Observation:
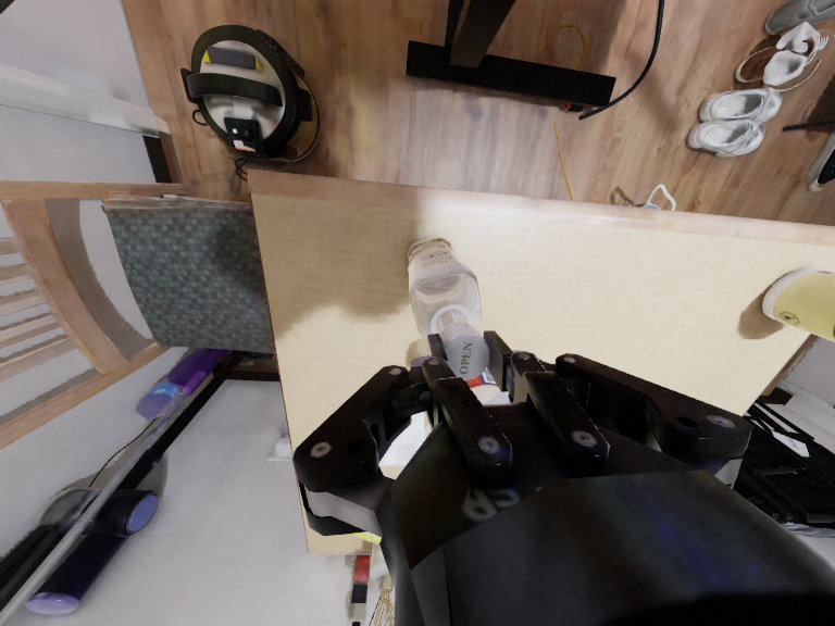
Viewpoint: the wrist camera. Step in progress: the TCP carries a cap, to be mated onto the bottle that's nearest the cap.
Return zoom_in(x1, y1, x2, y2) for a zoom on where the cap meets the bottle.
zoom_in(400, 300, 510, 410)
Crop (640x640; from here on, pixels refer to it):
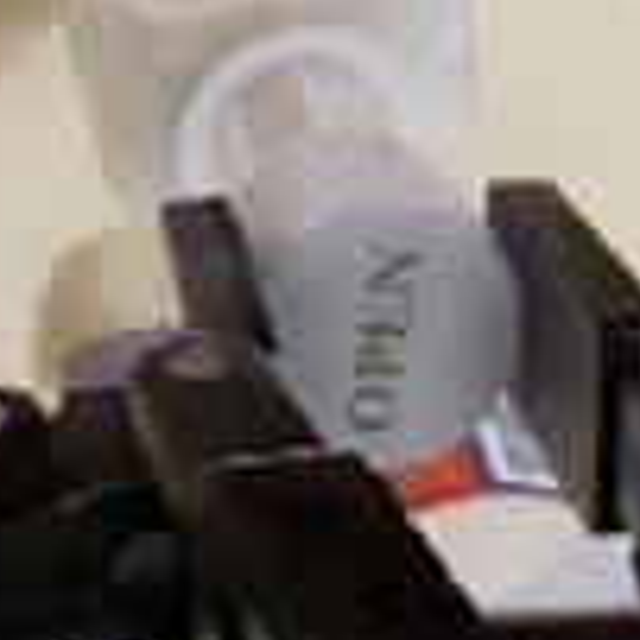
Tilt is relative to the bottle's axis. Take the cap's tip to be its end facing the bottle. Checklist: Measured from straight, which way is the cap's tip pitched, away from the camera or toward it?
The tip is pitched 11° away from the camera.
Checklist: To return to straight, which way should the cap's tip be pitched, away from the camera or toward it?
The tip should be pitched 11° toward the camera.
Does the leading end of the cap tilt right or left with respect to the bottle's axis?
Left
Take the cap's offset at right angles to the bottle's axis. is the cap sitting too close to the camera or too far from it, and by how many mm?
too far from the camera, 2.7 mm
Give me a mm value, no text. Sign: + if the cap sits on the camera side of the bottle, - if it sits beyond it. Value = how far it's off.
-2.7
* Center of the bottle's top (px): (332, 227)
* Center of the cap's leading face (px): (345, 263)
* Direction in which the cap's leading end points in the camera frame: [-0.03, -0.24, 0.97]
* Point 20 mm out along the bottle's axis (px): (365, 325)
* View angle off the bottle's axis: 33°
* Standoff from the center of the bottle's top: 4.0 mm
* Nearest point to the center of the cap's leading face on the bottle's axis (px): (338, 245)
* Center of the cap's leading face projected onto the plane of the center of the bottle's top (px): (339, 245)
